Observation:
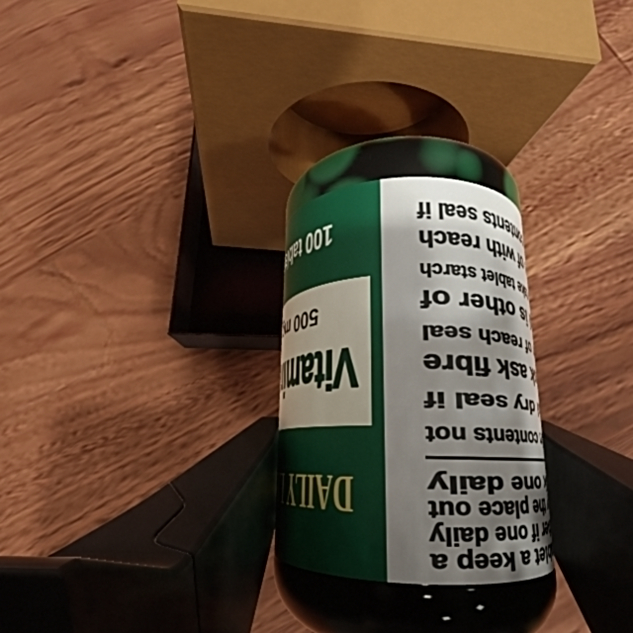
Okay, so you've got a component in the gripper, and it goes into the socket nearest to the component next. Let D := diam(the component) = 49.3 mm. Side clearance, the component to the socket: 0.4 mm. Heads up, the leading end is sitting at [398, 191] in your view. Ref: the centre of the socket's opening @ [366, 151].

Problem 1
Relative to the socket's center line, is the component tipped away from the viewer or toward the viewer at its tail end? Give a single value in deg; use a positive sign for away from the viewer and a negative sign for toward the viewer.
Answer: 1
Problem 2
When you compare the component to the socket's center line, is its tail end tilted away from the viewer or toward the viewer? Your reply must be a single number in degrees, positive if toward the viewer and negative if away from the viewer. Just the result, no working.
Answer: -1
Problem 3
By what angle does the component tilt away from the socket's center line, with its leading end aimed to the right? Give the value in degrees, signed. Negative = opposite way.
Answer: -1
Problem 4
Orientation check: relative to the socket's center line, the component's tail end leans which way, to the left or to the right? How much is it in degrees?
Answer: 1° right
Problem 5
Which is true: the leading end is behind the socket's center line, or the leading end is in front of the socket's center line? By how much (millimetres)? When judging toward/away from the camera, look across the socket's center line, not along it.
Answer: 11.6 mm in front
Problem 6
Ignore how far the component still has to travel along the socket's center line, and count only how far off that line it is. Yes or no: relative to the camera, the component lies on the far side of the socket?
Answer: No
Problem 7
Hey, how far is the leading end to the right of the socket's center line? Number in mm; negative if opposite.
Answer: 7.3
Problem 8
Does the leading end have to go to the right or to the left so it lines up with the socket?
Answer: Left
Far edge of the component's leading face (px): [395, 234]
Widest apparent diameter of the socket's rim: 201 px
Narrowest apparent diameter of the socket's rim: 118 px
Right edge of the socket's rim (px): [468, 146]
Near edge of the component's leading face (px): [401, 129]
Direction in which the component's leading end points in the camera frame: [0.02, -0.96, 0.27]
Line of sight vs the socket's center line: 56°
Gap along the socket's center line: 18.4 mm
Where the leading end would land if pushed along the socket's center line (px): [396, 121]
